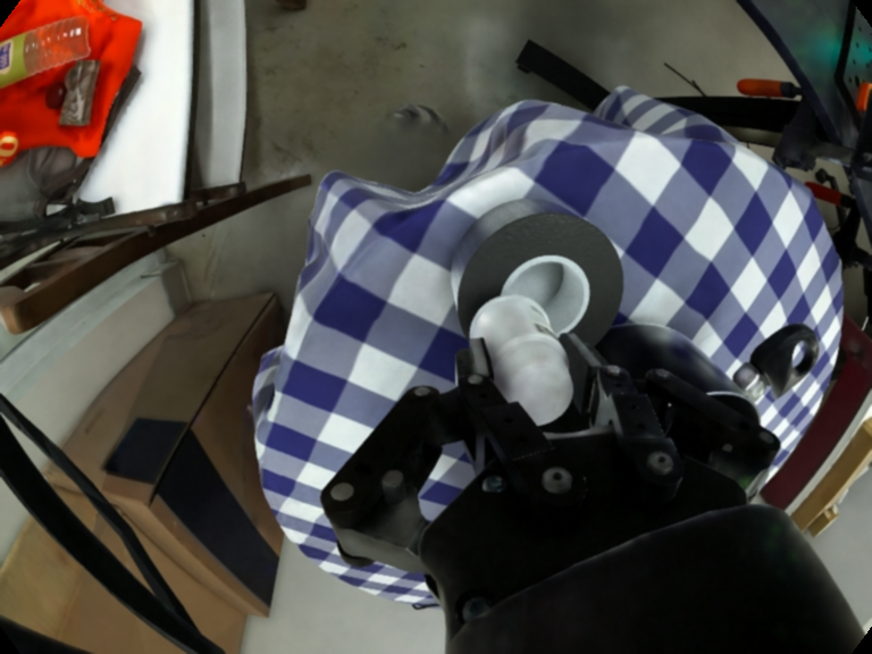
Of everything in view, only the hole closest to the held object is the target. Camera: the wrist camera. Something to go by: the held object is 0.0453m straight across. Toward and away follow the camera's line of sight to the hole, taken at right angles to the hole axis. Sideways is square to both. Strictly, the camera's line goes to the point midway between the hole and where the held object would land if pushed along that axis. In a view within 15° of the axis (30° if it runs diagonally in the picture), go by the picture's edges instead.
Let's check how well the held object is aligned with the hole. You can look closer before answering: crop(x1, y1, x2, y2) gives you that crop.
crop(370, 210, 660, 500)
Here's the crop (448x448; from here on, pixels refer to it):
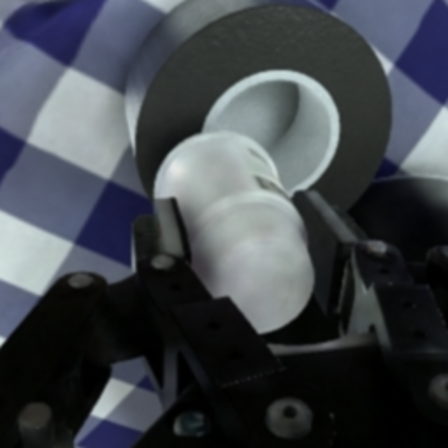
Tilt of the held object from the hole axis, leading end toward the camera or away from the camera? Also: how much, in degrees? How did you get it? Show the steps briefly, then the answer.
If it were straight, the held object would be seen about 34° from end-on
It's seen about 23° from end-on
Its tail end leans 34 - 23 = 11° toward the camera, so its leading end points away from the camera
=> away, 11°
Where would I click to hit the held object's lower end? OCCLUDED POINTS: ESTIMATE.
(216, 190)
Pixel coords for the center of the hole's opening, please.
(272, 140)
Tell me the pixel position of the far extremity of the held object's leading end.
(244, 238)
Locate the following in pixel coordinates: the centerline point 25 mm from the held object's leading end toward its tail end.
(229, 218)
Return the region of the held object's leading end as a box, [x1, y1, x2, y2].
[154, 129, 276, 247]
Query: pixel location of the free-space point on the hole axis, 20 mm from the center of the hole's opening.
(289, 165)
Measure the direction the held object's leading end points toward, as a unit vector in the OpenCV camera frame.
[0.02, -0.34, 0.94]
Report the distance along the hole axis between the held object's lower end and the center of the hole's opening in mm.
16.2 mm
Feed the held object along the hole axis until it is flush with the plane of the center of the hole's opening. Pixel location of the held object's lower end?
(207, 169)
